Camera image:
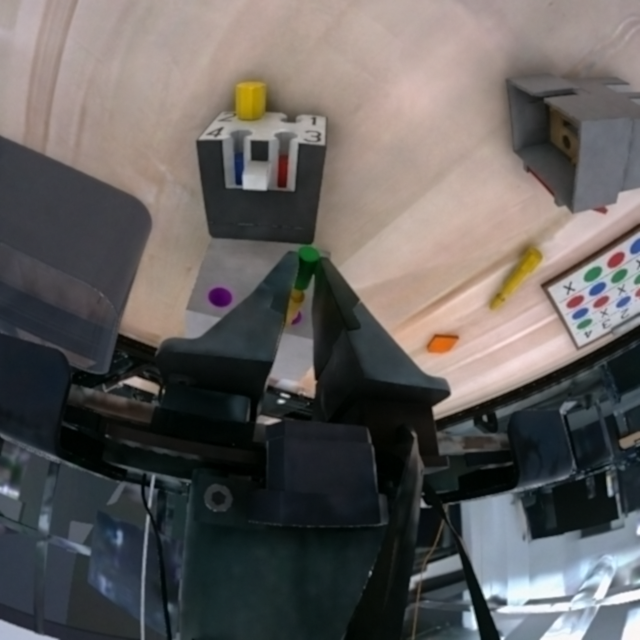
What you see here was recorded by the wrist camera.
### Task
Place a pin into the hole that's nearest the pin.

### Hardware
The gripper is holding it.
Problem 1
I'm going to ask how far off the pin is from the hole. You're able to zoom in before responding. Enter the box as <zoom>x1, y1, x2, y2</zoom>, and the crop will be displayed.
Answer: <zoom>230, 270, 330, 370</zoom>
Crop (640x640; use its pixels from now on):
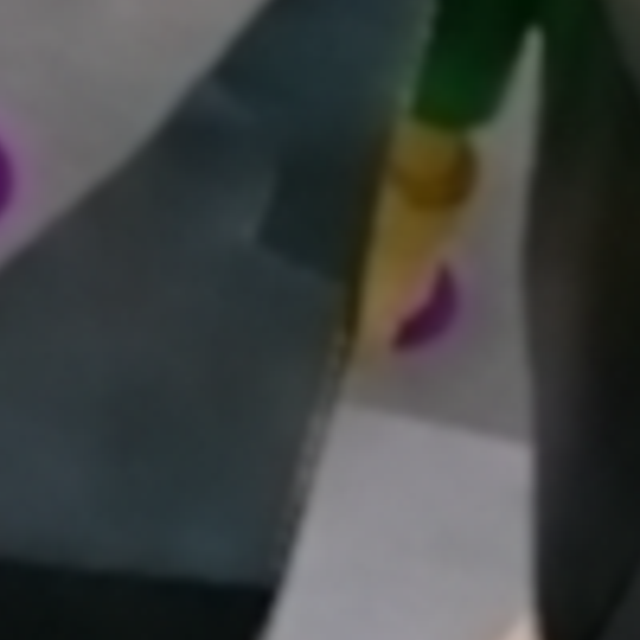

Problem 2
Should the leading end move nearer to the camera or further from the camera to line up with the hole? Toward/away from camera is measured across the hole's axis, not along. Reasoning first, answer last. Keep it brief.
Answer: Leading end at (358,359), hole at (383,283)
Gap along the axis ≈ 0.8 mm
Pushed straight in, it lands at (355,364)
Its miss has a component of 84.1 px nearer to the camera
Scale that way ≈ 9.1 px/mm
Offset = 84.1 / 9.1 = 9.2 mm
Answer: Further

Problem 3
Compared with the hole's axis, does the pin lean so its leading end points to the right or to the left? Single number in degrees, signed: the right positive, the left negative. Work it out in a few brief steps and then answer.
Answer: Leading end at (358,359)
30 mm back along its center line: (427,139)
If it were straight, that would be at (471,153)
The difference has a component of 45.4 px to the left
At about 13.34 px/mm, that's 45.4 / 13.34 = 3.4 mm
Its back end leans asin(3.4 / 30) = 7° that way, so its leading end points to the right
Answer: 7

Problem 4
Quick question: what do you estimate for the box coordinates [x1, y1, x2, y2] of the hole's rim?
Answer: [317, 226, 449, 342]

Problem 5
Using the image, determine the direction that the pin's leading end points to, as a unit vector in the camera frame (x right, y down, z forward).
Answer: [-0.25, 0.56, 0.79]
